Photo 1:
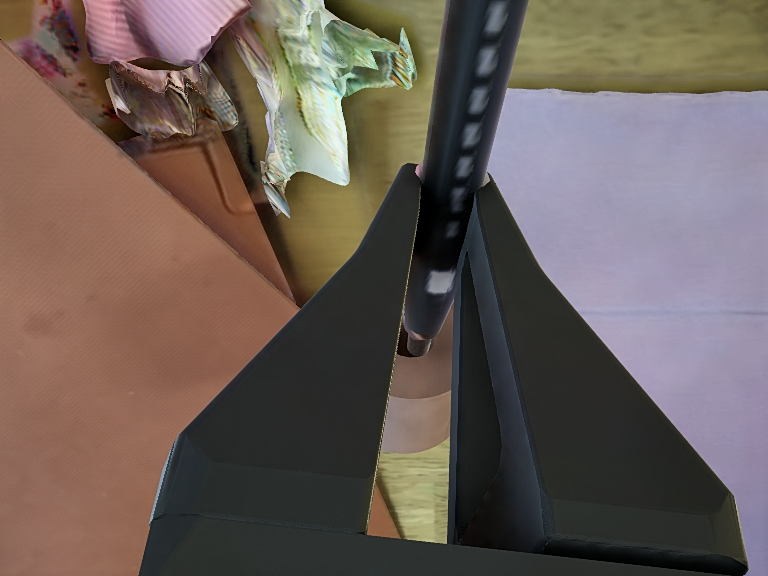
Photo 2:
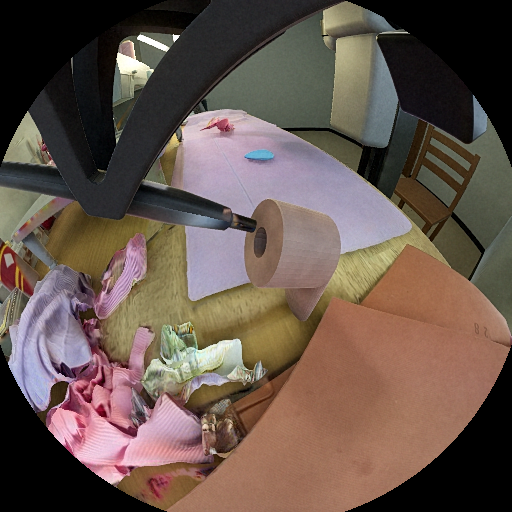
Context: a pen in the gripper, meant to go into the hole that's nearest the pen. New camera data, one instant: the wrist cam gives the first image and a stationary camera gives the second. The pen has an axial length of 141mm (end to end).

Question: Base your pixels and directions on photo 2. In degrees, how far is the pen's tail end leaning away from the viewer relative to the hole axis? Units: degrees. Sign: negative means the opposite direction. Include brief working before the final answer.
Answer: Leading end at (253, 226)
50 mm back along its center line: (124, 193)
If it were straight, that would be at (124, 210)
The difference has a component of 4.1 px toward the viewer
At about 0.87 px/mm, that's 4.1 / 0.87 = 4.7 mm
Its tail end leans asin(4.7 / 50) = 5° that way, so its leading end points away from the viewer
Final answer: -5
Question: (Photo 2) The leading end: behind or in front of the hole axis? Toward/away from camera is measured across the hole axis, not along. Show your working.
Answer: Photo 2: leading end at (253, 226), hole at (259, 242)
Photo 1: leading end at (418, 346), hole at (409, 336)
Let g be the gap along the axis, d the offset away from photo 2's camera, and s the offset downward in photo 2
s ≈ -6.1 mm
In photo 2 it looks 3.4 mm out along the axis: 0.91 g + 0.41 d + 0.02 s = 3.4
In photo 1 it looks 2.5 mm across the axis (right is positive): 0.72 d - 0.7 s = 2.5
Solving: g = 5.0 mm, d = -2.5 mm
Final answer: in front
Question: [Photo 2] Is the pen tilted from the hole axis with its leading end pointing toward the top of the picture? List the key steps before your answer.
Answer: Leading end at (253, 226)
50 mm back along its center line: (124, 193)
If it were straight, that would be at (124, 210)
The difference has a component of 15.9 px toward the top of the picture
At about 2.9 px/mm, that's 15.9 / 2.9 = 5.5 mm
Its tail end leans asin(5.5 / 50) = 6° that way, so its leading end points toward the bottom of the picture
Final answer: no
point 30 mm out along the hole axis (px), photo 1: (420, 260)
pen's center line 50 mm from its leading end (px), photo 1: (440, 228)
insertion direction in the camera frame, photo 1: [-0.06, 0.63, 0.77]
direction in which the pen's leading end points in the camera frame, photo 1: [-0.04, 0.51, 0.86]
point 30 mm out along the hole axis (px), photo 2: (186, 233)
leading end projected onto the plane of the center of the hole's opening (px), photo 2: (264, 228)
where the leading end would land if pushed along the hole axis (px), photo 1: (416, 357)
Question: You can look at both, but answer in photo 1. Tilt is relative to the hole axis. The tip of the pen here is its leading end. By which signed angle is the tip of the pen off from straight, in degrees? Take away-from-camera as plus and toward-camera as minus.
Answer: +8°
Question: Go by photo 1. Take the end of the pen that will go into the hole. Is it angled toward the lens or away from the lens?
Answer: Away from the lens
